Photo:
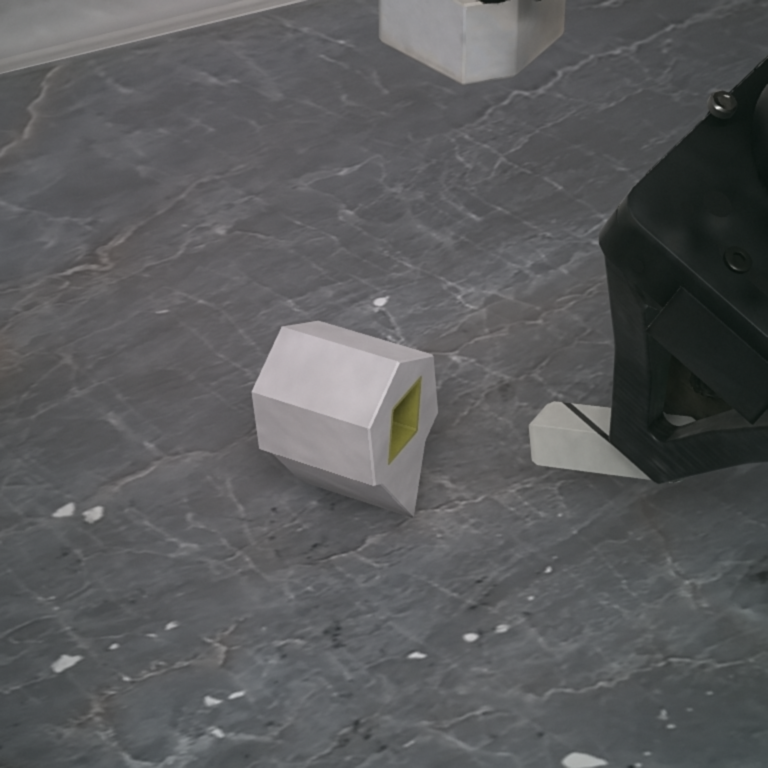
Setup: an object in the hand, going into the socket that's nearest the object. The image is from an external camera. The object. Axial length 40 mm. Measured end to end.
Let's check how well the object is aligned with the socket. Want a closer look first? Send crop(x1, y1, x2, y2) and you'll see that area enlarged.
crop(320, 220, 650, 550)
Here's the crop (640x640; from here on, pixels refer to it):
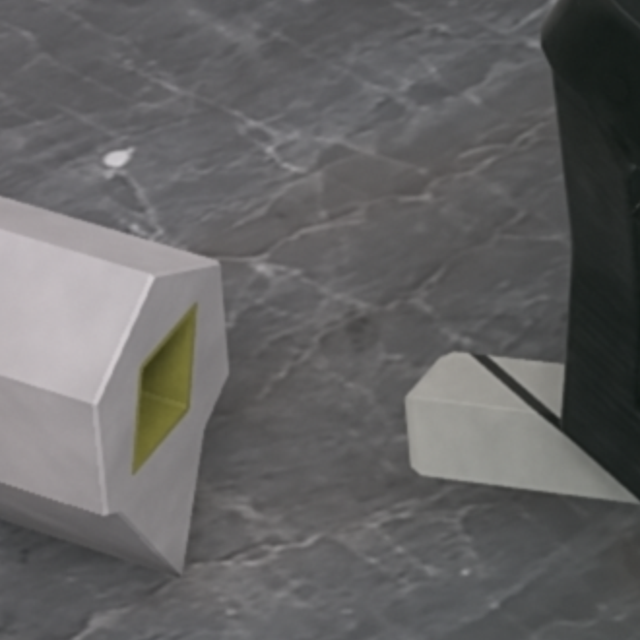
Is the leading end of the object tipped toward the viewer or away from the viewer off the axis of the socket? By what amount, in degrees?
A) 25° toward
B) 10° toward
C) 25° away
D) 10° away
D
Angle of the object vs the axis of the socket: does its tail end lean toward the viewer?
Yes
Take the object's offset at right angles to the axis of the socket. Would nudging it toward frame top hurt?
Yes
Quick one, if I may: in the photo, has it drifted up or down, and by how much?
Up, 6 mm
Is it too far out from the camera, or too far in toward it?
Too far out from the camera, 1 mm.
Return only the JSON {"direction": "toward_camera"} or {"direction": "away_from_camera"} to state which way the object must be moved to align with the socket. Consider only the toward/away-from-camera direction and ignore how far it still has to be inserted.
{"direction": "toward_camera"}
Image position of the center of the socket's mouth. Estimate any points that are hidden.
(164, 388)
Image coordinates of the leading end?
(424, 412)
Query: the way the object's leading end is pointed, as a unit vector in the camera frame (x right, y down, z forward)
[-0.81, -0.09, 0.58]
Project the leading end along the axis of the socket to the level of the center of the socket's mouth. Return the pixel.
(183, 338)
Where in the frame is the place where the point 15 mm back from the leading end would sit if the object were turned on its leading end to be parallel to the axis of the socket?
(537, 446)
